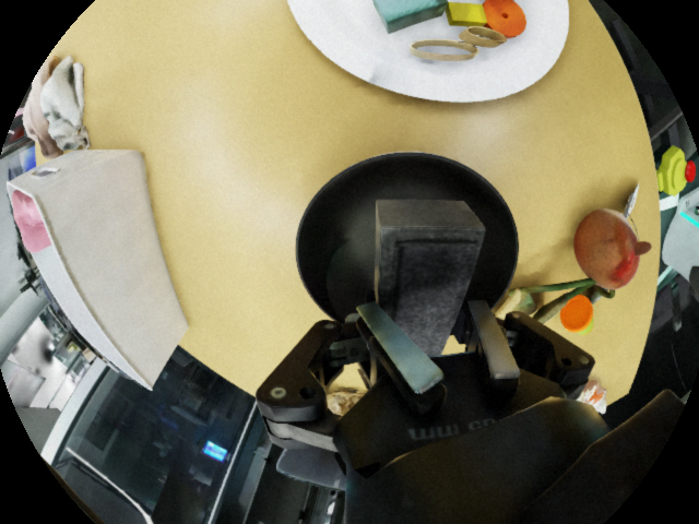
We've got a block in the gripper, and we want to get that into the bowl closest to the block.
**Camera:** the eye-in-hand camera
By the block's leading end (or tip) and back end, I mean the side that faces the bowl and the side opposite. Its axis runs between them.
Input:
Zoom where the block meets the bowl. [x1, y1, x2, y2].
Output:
[220, 10, 600, 390]
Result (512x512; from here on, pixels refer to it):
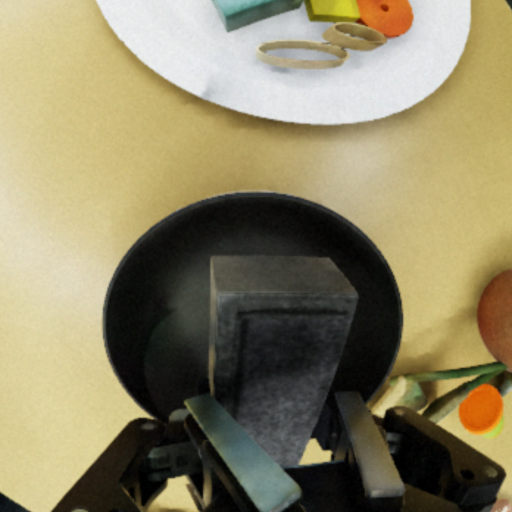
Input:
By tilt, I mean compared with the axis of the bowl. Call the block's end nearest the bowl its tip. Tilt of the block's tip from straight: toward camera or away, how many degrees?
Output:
Toward, 4°
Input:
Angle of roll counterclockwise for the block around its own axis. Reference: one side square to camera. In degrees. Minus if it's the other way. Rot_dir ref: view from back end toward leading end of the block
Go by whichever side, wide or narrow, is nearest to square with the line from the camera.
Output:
-16
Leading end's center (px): [257, 371]
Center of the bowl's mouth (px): [253, 353]
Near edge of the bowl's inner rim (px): [243, 197]
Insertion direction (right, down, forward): [0.17, -0.57, 0.80]
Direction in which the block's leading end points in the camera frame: [0.03, -0.61, 0.79]
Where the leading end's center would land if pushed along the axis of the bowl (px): [257, 352]
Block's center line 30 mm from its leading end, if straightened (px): [258, 416]
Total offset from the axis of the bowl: 2 mm
